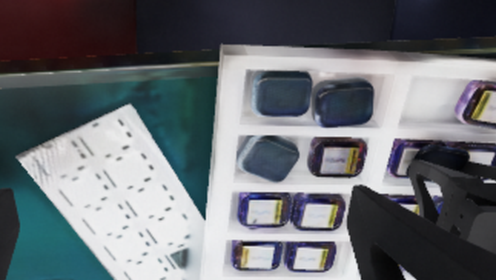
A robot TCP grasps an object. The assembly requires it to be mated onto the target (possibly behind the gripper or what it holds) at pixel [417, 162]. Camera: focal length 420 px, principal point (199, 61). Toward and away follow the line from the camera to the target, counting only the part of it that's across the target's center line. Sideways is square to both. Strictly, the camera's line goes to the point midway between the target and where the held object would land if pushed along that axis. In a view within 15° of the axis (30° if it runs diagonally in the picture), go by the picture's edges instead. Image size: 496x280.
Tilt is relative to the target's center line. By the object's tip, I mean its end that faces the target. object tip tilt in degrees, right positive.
5.4
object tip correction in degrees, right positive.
-5.4
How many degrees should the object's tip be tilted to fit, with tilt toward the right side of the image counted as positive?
-5.4°
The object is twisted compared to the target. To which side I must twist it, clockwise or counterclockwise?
Counterclockwise
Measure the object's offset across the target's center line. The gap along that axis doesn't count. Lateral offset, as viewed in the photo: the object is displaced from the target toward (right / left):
Right
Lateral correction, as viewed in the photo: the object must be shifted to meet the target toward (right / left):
Left
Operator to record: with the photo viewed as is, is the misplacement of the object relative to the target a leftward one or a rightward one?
Rightward
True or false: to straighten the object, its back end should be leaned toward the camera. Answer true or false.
true
